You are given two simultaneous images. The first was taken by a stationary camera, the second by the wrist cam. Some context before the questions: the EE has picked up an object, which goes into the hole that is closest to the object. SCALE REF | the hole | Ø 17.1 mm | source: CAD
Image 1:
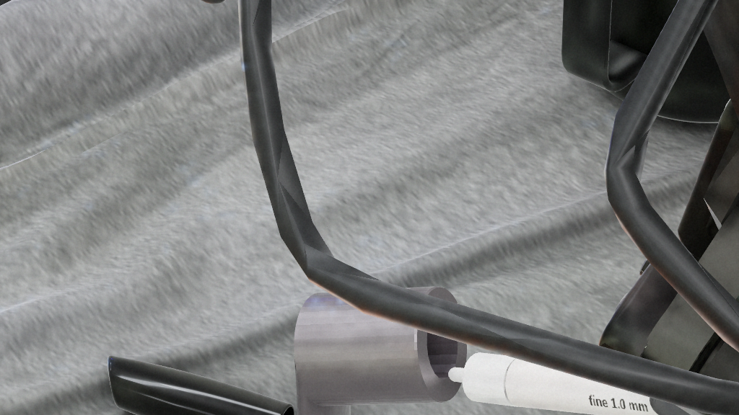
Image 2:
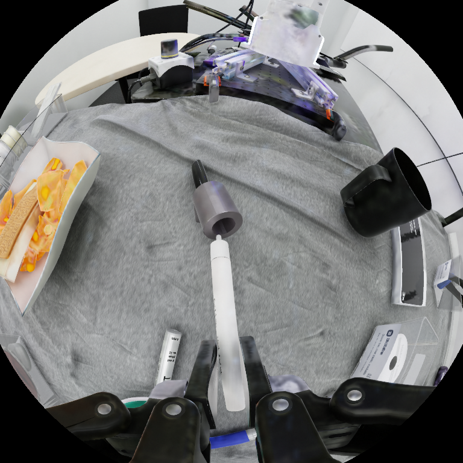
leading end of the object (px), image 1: (449, 373)
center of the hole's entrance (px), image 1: (442, 344)
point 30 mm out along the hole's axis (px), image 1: (555, 339)
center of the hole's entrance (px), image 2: (223, 226)
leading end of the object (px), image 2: (218, 235)
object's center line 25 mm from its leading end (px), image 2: (221, 266)
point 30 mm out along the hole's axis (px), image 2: (240, 264)
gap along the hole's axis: 2 mm
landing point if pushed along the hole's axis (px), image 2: (217, 233)
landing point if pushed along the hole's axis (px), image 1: (443, 373)
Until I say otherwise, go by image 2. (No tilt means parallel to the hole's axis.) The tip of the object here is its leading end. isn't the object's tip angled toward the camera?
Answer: no
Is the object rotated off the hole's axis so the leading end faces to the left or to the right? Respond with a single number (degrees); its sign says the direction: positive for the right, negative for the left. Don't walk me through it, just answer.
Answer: 14
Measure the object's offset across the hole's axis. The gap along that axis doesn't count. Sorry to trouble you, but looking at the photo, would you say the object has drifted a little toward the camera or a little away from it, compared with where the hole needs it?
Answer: away
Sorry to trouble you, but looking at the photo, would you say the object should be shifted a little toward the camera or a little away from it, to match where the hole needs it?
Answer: toward
